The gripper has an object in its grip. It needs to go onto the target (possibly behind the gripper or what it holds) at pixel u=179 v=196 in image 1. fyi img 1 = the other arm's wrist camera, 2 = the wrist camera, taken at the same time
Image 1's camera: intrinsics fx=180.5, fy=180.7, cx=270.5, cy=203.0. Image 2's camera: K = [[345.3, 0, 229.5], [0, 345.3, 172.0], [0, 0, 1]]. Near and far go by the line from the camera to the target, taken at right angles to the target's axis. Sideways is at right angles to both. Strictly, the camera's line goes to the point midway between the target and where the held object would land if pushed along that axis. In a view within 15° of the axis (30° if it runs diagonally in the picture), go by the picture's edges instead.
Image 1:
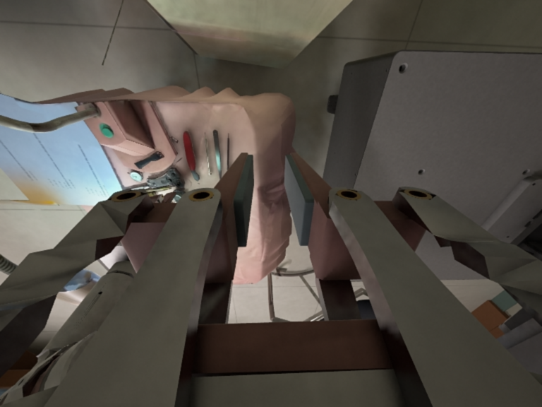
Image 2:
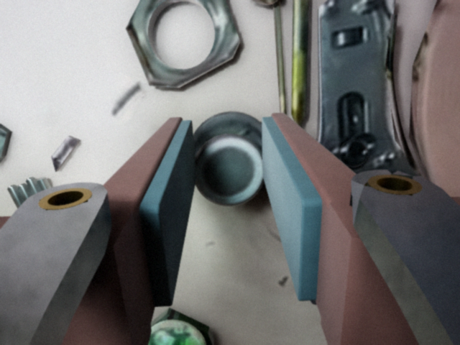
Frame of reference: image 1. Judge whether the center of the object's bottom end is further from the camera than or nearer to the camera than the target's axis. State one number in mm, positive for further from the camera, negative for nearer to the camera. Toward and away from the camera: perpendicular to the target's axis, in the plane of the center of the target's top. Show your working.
Leading end at [178, 198], target at [179, 196]
Gap along the axis ≈ 10.1 mm
Pushed straight on, it lands at [179, 196]
Its miss has a component of 0.4 px nearer to the camera
Scale that way ≈ 0.34 px/mm
Offset = 0.4 / 0.34 = 1.2 mm
Final answer: -1.2

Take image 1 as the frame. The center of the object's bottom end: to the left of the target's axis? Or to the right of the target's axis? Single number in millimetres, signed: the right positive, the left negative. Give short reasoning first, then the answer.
Leading end at [178, 198], target at [179, 196]
Gap along the axis ≈ 10.1 mm
Pushed straight on, it lands at [179, 196]
Its miss has a component of 0.5 px to the right
Scale that way ≈ 0.47 px/mm
Offset = 0.5 / 0.47 = 1.1 mm
Final answer: 1.1
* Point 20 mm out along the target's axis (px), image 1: [175, 200]
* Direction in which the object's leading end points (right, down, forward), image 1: [0.08, -0.52, 0.85]
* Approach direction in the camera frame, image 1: [-0.03, -0.56, 0.83]
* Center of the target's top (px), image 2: [231, 159]
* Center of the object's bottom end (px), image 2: [229, 169]
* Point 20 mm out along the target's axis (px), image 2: [228, 171]
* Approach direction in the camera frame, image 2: [0.05, -0.23, 0.97]
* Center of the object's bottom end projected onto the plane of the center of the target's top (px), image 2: [230, 163]

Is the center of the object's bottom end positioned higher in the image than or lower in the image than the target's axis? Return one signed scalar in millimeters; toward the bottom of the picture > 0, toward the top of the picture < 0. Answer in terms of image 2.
1.6

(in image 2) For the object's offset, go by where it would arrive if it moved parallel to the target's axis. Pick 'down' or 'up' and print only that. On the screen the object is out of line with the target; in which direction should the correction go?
up

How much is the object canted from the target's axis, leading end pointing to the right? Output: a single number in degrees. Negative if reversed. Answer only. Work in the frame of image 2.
-4
